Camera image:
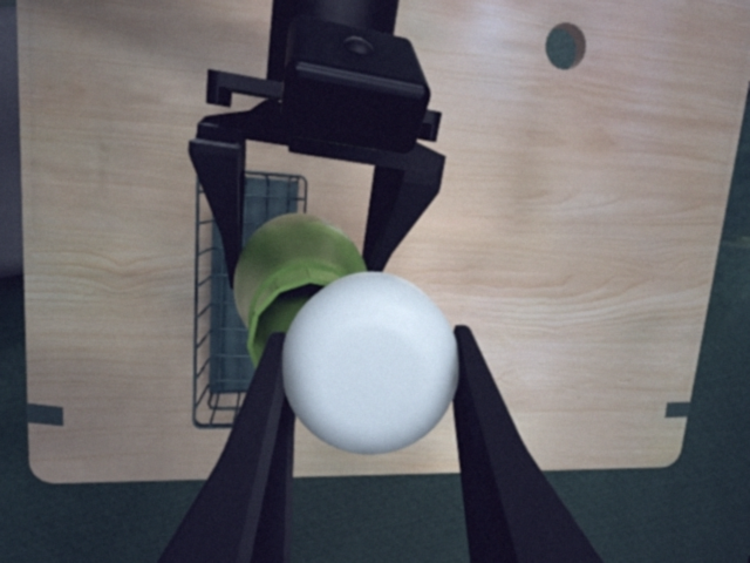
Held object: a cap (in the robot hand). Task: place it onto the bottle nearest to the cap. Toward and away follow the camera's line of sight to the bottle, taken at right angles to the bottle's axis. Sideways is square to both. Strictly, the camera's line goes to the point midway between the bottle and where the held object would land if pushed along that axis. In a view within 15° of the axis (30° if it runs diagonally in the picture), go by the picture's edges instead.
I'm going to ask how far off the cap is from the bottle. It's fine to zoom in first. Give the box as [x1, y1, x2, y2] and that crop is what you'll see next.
[240, 180, 570, 510]
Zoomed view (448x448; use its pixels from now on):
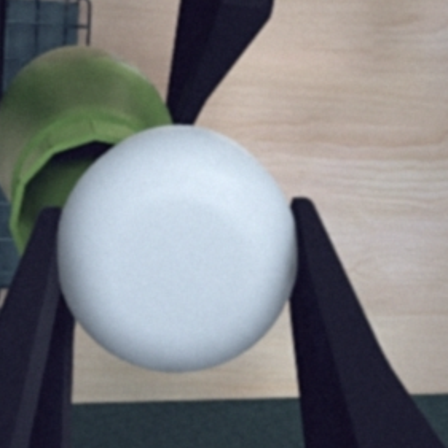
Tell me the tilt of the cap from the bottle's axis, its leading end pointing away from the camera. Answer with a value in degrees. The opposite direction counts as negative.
8
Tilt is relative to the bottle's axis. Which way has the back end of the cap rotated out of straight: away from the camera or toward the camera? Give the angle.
Toward the camera, 8°
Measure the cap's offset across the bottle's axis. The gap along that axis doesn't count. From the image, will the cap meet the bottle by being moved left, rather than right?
Yes
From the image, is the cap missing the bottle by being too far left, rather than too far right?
No
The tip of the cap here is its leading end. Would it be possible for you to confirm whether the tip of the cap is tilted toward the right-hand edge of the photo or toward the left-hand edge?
It is tilted toward the right-hand edge.
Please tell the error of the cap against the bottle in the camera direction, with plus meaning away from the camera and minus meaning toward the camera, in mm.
+5.8 mm
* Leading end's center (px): [178, 228]
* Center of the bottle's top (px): [98, 219]
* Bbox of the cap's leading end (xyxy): [73, 124, 282, 329]
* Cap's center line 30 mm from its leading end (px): [178, 268]
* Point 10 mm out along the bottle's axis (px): [101, 233]
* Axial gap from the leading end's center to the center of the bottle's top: 0.89 cm
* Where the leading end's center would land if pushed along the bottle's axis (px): [171, 216]
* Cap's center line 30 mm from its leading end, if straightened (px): [210, 282]
